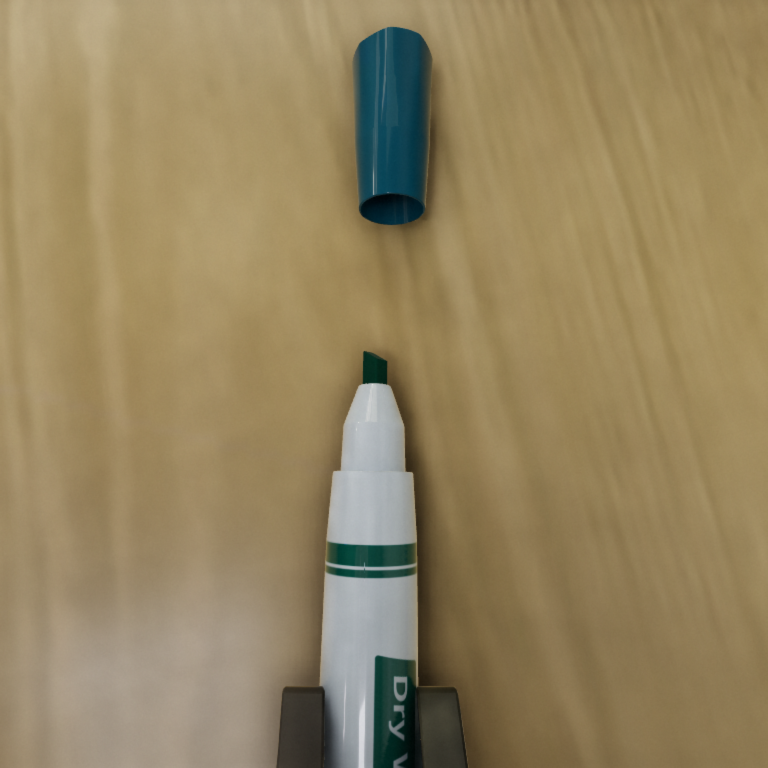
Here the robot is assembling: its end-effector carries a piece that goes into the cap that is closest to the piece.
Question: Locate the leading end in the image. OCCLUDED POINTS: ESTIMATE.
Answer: (372, 350)
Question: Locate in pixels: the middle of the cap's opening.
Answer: (391, 210)
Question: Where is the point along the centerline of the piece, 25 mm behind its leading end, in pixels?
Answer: (370, 474)
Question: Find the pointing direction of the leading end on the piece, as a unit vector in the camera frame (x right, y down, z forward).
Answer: [0.02, -0.98, 0.19]
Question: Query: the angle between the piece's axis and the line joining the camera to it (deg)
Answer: 76°
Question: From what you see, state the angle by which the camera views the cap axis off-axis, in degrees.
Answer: 63°
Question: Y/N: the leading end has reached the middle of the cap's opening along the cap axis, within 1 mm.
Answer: no
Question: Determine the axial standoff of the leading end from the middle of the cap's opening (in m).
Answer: 0.029 m
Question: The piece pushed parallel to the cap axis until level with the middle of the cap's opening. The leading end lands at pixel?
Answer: (373, 217)
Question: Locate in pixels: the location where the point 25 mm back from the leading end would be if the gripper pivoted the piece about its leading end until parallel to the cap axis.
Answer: (371, 474)
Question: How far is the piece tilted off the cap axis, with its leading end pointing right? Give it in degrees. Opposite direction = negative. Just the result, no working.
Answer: 1
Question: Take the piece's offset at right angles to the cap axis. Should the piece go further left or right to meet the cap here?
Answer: right
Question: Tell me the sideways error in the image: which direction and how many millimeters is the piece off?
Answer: Left, 4 mm
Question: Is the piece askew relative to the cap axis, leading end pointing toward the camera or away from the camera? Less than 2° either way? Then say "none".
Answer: none
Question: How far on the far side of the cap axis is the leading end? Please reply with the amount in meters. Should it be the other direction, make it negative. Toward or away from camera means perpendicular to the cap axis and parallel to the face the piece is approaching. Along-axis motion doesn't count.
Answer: 0.003
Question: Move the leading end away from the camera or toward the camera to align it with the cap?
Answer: toward
